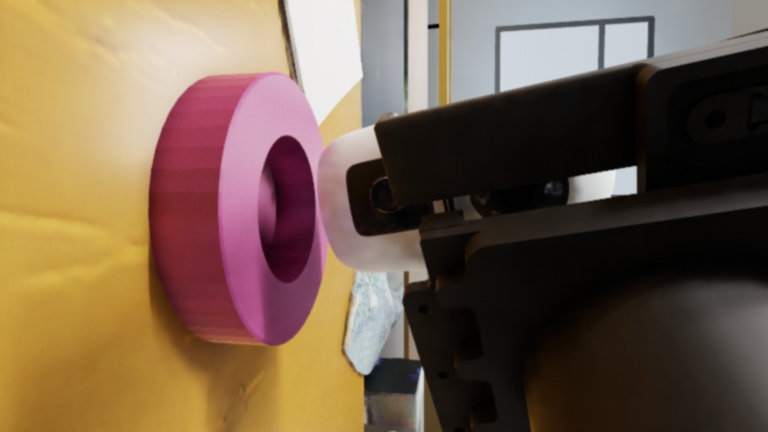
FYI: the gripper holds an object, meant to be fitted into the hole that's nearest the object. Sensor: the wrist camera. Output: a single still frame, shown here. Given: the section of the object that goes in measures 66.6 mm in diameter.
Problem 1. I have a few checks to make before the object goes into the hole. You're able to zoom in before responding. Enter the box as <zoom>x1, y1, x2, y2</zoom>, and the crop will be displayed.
<zoom>180, 70, 480, 370</zoom>
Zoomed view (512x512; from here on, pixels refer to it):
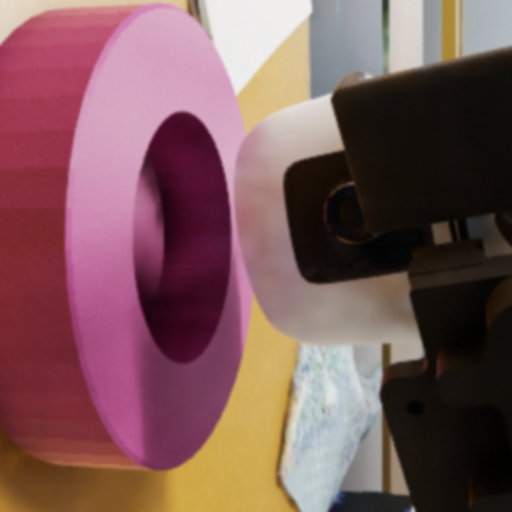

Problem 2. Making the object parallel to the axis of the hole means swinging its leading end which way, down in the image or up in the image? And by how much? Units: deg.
9.9° up

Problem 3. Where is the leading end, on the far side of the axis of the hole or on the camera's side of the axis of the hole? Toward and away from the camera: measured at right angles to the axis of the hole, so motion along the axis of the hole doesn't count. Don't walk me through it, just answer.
Far side

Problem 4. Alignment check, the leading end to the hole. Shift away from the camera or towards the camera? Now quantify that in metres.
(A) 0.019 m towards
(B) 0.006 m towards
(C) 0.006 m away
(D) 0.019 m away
B

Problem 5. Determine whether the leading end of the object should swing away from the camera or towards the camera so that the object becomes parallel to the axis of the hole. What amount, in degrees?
1.0° towards
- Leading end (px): (268, 234)
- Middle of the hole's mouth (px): (190, 238)
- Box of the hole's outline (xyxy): [132, 111, 231, 364]
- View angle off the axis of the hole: 67.9°
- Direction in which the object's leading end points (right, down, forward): [-0.97, 0.17, 0.19]

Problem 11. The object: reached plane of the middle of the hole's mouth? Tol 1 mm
No
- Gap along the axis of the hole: 0.020 m
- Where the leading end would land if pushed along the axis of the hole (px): (197, 234)
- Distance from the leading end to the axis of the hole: 0.006 m
